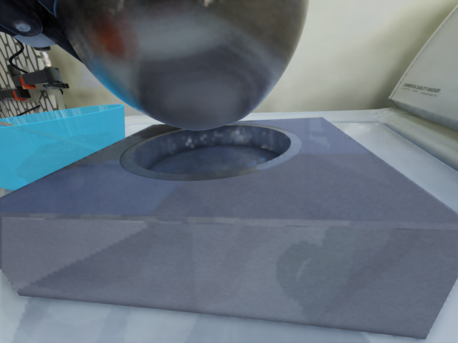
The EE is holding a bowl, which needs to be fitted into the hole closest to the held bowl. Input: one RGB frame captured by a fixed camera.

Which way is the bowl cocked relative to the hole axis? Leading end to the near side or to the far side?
near side
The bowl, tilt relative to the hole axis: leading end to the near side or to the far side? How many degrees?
near side, 3°
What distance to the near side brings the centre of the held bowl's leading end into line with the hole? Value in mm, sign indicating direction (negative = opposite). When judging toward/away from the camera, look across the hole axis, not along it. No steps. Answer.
26.9
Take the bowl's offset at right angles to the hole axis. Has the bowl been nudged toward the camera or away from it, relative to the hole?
Away from it
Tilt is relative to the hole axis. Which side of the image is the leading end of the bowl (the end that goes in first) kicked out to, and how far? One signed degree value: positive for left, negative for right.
-9°
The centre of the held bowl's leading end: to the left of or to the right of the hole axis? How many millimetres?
right, 4.4 mm
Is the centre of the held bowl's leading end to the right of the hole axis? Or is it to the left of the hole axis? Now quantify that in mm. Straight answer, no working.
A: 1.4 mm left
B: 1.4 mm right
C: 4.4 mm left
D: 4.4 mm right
D
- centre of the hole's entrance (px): (212, 142)
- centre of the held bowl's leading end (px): (218, 122)
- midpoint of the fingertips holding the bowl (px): (103, 53)
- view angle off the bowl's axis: 82°
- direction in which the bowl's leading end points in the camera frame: [0.23, 0.90, 0.37]
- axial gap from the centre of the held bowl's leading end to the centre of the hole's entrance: 4.6 mm
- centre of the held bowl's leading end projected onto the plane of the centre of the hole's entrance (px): (218, 129)
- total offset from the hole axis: 27.3 mm
